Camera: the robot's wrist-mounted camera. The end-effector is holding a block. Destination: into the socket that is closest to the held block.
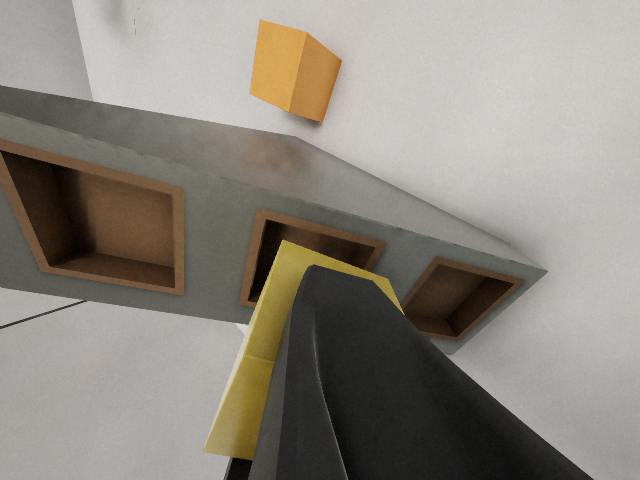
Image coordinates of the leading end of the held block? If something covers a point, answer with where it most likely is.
[315, 299]

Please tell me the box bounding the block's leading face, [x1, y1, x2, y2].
[250, 238, 388, 344]

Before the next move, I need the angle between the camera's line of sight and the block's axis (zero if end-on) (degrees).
44°

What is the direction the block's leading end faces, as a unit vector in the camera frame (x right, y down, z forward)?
[0.00, -0.46, 0.89]

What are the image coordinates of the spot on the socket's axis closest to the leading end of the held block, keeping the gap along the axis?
[307, 299]

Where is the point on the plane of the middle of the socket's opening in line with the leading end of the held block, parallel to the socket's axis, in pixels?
[314, 276]

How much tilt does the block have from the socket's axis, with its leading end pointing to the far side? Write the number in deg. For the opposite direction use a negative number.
5

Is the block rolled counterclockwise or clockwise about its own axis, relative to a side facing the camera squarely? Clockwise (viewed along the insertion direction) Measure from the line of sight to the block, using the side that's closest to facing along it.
Clockwise

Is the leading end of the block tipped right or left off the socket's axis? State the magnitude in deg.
Right, 3°

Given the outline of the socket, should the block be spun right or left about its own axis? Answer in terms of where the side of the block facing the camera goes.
Left

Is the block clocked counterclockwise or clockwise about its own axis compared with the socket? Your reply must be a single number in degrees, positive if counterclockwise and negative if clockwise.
-5

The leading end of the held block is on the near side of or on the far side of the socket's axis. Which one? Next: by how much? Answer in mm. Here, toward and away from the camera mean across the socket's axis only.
0 mm
